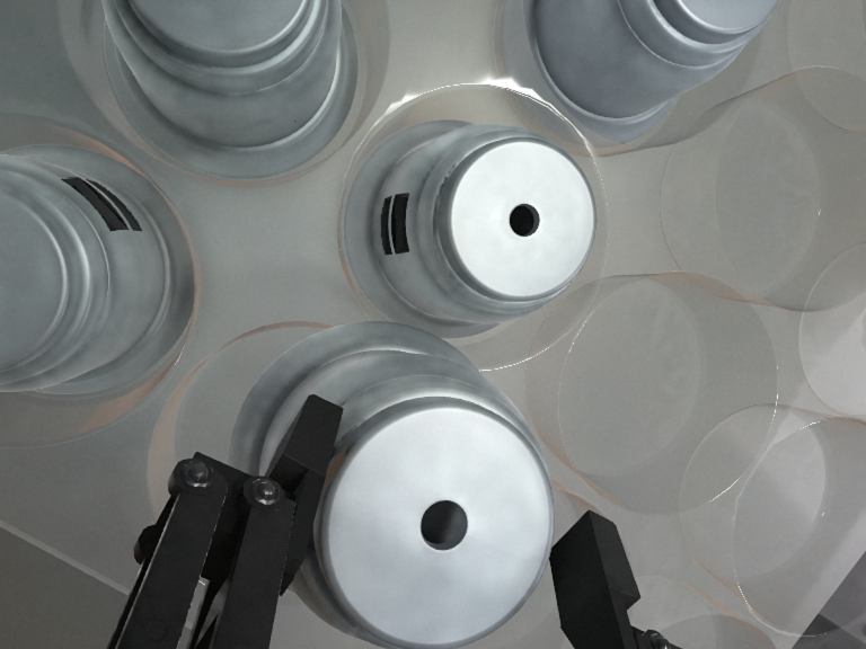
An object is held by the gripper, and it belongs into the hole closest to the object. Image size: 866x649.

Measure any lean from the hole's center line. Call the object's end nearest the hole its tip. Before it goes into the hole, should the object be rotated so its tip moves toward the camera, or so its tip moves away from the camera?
It should be rotated so its tip moves toward the camera.
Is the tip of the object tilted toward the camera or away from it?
away
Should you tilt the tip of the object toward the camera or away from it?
toward
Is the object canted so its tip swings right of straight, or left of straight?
Left
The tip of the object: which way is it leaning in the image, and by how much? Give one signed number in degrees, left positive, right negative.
3°
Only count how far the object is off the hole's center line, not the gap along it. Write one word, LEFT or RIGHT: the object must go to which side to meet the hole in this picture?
LEFT
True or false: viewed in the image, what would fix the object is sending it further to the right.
False
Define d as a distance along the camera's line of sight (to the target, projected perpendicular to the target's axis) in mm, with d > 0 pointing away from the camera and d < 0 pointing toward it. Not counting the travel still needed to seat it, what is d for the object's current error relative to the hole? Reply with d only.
-2
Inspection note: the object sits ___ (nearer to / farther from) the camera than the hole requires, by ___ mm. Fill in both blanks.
Nearer to, 2 mm
